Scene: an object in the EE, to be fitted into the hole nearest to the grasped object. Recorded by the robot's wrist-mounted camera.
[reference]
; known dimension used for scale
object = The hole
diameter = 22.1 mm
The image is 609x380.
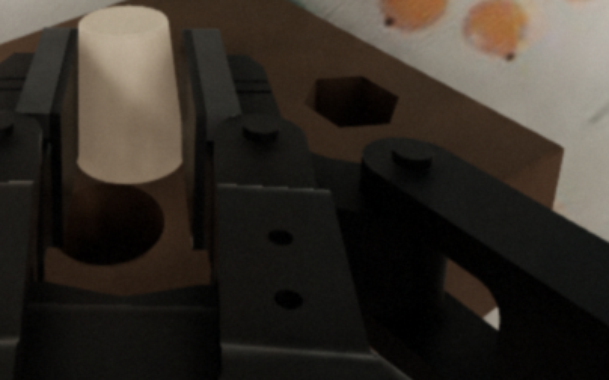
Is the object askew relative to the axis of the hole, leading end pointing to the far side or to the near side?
Near side

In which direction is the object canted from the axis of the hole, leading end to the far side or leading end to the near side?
Near side

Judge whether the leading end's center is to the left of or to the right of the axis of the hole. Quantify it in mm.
5 mm right
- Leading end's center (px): (130, 155)
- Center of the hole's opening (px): (106, 221)
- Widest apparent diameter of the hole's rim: 115 px
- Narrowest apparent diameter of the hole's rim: 81 px
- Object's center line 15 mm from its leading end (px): (126, 81)
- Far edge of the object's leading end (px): (128, 130)
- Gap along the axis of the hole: 15 mm
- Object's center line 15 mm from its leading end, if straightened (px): (127, 87)
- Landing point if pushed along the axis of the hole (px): (133, 220)
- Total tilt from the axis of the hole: 9°
